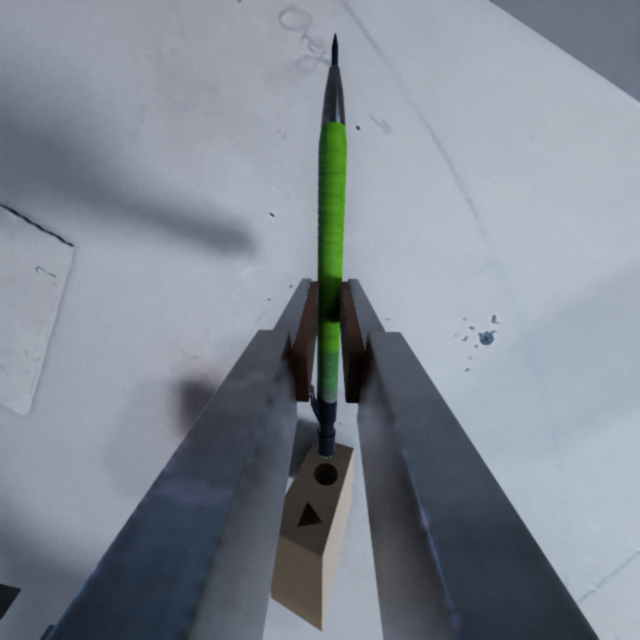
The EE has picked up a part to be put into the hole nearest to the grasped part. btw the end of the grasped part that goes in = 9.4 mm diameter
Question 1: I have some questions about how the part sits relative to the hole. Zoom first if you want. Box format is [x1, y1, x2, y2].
[230, 350, 420, 540]
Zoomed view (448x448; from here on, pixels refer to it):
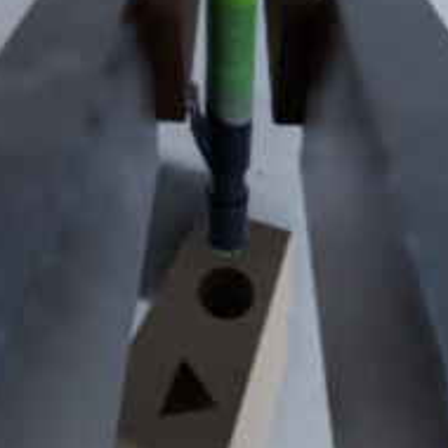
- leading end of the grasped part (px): (226, 235)
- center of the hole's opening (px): (226, 291)
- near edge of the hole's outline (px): (225, 319)
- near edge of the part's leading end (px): (225, 255)
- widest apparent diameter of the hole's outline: 57 px
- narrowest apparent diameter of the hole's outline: 52 px
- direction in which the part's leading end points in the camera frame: [-0.01, 0.96, 0.29]
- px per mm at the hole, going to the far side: 3.9
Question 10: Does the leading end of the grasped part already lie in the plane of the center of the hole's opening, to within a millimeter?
no
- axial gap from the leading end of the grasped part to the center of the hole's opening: 20.9 mm
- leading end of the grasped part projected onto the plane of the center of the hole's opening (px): (225, 314)
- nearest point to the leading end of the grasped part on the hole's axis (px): (227, 215)
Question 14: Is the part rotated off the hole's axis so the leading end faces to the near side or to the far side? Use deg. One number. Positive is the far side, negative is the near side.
+6
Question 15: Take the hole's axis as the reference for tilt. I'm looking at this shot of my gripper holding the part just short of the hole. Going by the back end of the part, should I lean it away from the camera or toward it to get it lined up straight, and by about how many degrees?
Away from the camera, 6°
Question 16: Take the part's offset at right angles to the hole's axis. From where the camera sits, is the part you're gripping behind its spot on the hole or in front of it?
In front
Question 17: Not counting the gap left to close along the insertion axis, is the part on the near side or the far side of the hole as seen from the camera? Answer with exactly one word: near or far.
near
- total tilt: 6 degrees
